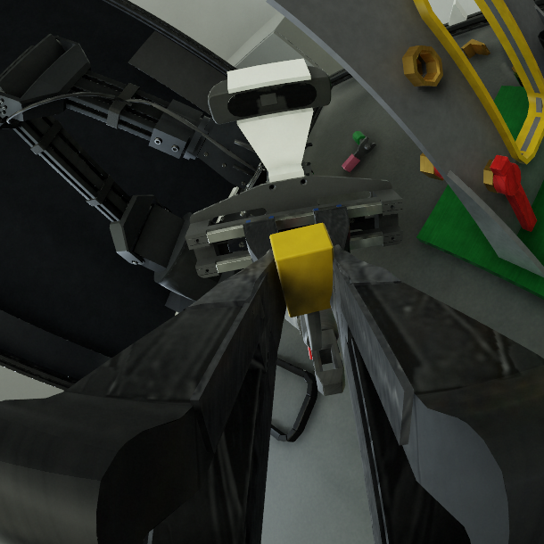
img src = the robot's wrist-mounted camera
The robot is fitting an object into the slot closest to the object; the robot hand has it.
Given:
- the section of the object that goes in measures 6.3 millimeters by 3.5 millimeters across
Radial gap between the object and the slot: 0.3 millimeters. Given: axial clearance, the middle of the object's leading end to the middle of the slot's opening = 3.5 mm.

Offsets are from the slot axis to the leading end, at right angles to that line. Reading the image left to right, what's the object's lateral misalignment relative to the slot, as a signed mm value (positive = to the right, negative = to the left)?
-3 mm

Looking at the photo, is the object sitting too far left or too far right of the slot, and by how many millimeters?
Too far left, 3 mm

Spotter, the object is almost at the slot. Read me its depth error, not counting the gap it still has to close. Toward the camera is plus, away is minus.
-3 mm

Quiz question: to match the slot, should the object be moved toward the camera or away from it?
Toward it

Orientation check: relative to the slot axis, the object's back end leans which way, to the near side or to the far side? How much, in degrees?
20° to the near side

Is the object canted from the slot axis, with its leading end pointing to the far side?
Yes

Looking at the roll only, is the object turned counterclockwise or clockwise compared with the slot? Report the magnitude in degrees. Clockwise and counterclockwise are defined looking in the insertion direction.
4° counterclockwise

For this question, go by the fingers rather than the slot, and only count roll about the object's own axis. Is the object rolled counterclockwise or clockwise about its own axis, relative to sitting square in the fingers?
Counterclockwise

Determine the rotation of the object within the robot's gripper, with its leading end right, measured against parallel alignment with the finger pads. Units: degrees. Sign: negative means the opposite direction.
1

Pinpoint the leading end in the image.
(315, 345)

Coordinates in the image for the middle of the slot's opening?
(326, 357)

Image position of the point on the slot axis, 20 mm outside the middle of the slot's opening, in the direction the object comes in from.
(320, 307)

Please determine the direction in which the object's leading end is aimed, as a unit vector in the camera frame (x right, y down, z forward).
[0.13, 0.57, 0.81]

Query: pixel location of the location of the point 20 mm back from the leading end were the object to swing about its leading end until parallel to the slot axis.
(308, 294)

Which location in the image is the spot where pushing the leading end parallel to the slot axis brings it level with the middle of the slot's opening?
(317, 353)
